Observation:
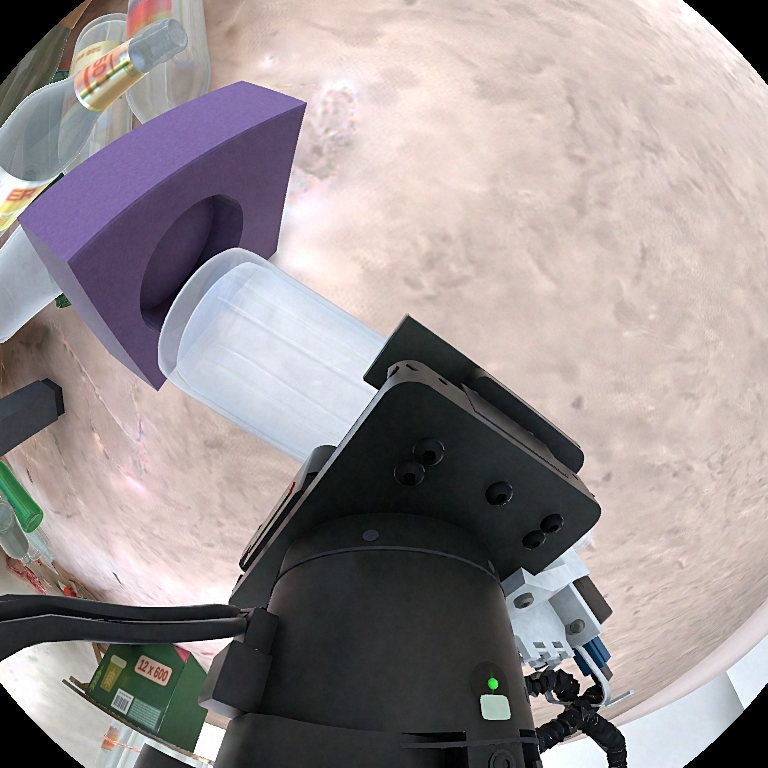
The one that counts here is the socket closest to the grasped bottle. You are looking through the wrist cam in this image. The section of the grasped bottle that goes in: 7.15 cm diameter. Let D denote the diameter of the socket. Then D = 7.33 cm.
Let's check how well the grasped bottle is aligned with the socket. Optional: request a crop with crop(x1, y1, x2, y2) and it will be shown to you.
crop(80, 60, 530, 510)
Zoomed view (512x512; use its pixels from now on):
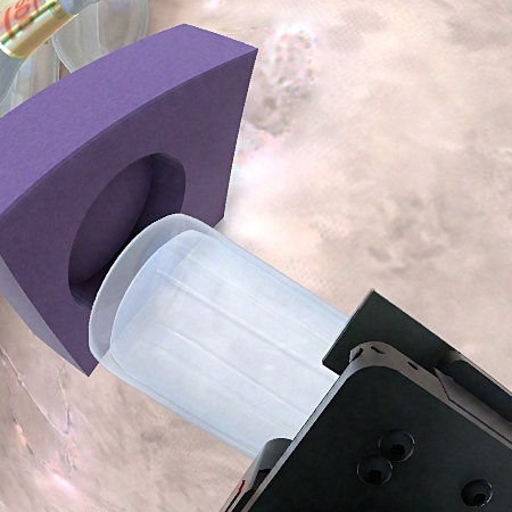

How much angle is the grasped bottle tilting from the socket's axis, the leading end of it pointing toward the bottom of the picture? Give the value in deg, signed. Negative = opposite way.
-1

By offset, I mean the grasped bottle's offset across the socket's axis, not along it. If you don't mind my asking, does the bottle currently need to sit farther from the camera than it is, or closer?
closer

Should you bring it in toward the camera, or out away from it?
In toward the camera

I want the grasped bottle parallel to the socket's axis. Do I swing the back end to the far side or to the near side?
Near side

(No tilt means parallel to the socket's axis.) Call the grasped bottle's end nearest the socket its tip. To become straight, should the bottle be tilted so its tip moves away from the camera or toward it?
It should be tilted so its tip moves away from the camera.

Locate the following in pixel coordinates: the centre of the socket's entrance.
[131, 234]

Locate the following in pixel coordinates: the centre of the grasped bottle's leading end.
[137, 284]

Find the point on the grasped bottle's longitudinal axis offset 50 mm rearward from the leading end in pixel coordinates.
[234, 347]

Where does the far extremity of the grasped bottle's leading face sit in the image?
[158, 293]

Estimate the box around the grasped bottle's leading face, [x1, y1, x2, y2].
[85, 213, 183, 351]

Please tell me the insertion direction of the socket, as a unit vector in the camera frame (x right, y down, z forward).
[-0.84, -0.52, -0.14]

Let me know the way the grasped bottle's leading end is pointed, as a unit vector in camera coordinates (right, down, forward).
[-0.82, -0.53, -0.21]

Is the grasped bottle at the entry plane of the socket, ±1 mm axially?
No

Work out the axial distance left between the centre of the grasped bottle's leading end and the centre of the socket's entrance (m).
0.0138 m

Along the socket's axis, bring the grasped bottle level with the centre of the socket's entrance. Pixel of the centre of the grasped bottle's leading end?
[114, 268]

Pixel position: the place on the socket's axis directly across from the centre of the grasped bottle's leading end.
[155, 248]
